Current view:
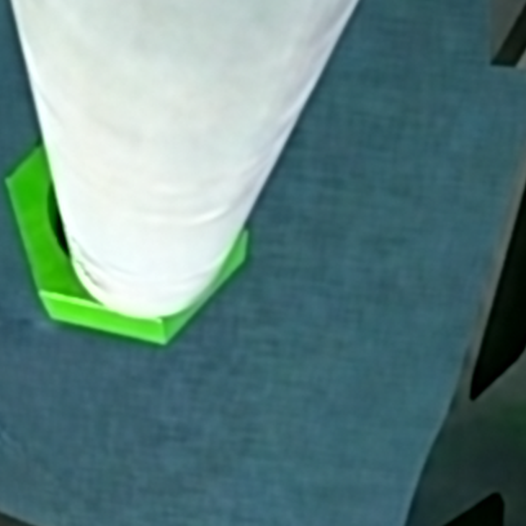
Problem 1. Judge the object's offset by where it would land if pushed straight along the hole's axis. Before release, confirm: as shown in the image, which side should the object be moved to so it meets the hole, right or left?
Left

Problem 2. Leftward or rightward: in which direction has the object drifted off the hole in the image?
Rightward

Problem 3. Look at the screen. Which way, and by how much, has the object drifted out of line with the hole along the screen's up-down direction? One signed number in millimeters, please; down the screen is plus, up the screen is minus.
+10.8 mm

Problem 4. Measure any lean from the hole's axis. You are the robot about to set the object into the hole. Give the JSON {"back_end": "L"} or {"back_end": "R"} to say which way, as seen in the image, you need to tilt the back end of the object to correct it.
{"back_end": "L"}

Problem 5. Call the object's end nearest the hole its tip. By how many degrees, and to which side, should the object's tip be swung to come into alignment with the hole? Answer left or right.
2.8 degrees, right

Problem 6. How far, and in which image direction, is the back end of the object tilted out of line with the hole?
2.8° to the right

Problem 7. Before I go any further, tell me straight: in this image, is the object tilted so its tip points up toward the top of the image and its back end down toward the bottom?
Yes
